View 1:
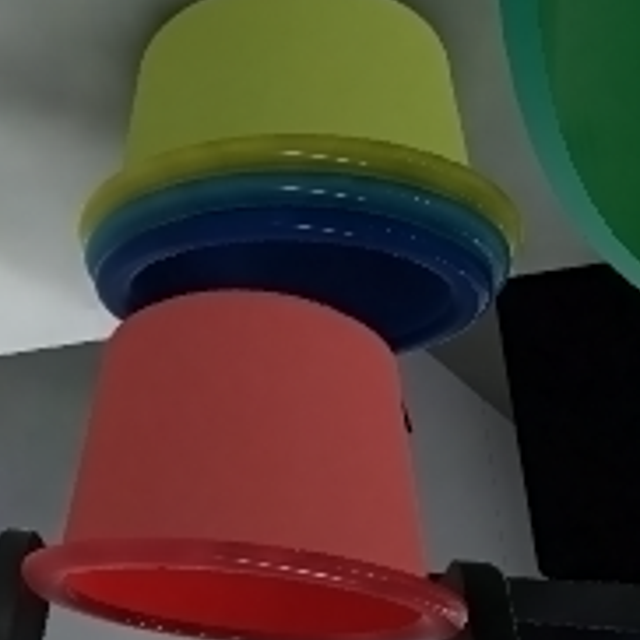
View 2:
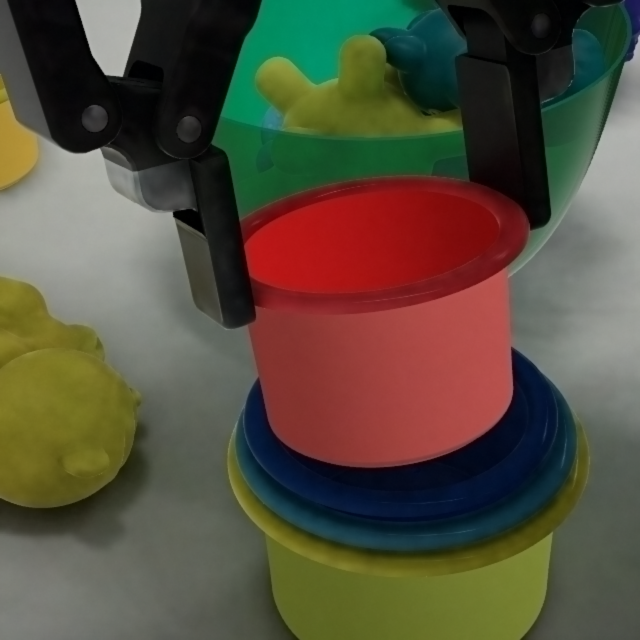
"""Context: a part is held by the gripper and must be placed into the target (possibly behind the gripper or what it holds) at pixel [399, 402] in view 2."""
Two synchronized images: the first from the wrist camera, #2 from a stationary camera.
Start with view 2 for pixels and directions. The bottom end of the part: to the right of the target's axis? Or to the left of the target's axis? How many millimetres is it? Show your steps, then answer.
Leading end at [390, 408], target at [399, 402]
Gap along the axis ≈ 6.7 mm
Pushed straight in, it lands at [391, 431]
Its miss has a component of 8.8 px to the left
Scale that way ≈ 4.3 px/mm
Offset = 8.8 / 4.3 = 2.0 mm
=> left, 2.0 mm
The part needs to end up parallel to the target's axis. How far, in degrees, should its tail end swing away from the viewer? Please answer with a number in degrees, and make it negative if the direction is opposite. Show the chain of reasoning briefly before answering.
If it were straight, the part would be seen about 52° from end-on
It's seen about 61° from end-on
Its tail end leans 61 - 52 = 9° away from the viewer, so its leading end points toward the viewer
=> -9
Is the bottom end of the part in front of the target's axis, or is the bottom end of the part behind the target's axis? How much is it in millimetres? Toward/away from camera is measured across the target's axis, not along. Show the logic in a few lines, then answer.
View 2: leading end at [390, 408], target at [399, 402]
View 1: leading end at [248, 357], target at [286, 312]
Let g be the gap along the axis, d the offset away from view 2's camera, and s the offset to the right in view 2
s ≈ -2.1 mm
In view 2 it looks -1.2 mm out along the axis: 0.79 g + 0.61 d = -1.2
In view 1 it looks 9.0 mm out along the axis: 0.94 g - 0.29 d + 0.18 s = 9.0
Solving: g = 6.7 mm, d = -10.6 mm
=> in front, 10.6 mm
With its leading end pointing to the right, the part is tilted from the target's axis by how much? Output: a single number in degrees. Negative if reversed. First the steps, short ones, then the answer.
Leading end at [390, 408]
30 mm back along its center line: [375, 289]
If it were straight, that would be at [388, 298]
The difference has a component of 13.6 px to the left
At about 4.59 px/mm, that's 13.6 / 4.59 = 3.0 mm
Its tail end leans asin(3.0 / 30) = 6° that way, so its leading end points to the right
=> +6
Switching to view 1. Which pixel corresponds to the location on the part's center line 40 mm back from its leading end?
[238, 587]
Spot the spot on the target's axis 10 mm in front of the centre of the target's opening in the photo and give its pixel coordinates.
[286, 364]
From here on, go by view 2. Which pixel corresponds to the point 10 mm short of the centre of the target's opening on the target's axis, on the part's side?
[399, 368]
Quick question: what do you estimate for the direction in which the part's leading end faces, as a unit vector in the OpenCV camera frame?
[0.13, 0.89, 0.43]
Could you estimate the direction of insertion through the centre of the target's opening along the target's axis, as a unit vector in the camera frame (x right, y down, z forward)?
[0.04, 0.82, 0.57]
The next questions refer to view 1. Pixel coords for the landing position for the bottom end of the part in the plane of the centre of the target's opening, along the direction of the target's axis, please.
[249, 324]
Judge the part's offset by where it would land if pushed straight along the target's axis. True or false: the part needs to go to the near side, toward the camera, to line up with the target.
True
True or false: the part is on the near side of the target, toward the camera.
False
